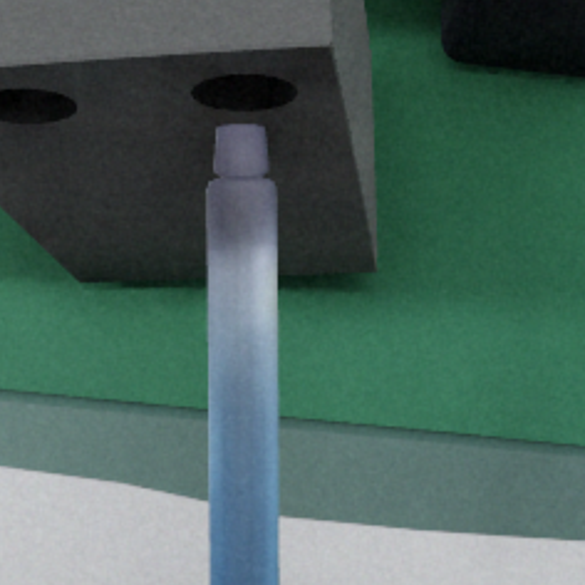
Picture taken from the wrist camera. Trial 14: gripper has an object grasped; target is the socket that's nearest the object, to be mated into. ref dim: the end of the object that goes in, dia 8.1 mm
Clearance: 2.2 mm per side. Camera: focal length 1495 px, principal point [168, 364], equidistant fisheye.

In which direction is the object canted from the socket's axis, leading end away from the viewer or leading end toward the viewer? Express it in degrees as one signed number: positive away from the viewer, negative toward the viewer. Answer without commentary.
-10

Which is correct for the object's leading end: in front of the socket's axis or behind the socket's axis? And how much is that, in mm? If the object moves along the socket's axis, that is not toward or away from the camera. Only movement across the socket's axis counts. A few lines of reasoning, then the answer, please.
Leading end at [240, 128], socket at [244, 93]
Gap along the axis ≈ 4.3 mm
Pushed straight in, it lands at [240, 93]
Its miss has a component of 0.0 px away from the viewer
Scale that way ≈ 3.02 px/mm
Offset = 0.0 / 3.02 = 0.0 mm
Final answer: 0.0 mm

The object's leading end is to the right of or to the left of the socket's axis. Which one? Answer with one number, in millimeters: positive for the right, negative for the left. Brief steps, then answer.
Leading end at [240, 128], socket at [244, 93]
Gap along the axis ≈ 4.3 mm
Pushed straight in, it lands at [240, 93]
Its miss has a component of 4.1 px to the left
Scale that way ≈ 8.6 px/mm
Offset = 4.1 / 8.6 = 0.5 mm
Final answer: -0.5
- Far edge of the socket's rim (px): [244, 111]
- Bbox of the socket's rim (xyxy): [191, 74, 297, 111]
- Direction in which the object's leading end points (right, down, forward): [-0.01, -1.00, 0.00]
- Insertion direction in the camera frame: [0.01, -0.98, 0.18]
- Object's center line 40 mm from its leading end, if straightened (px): [242, 474]
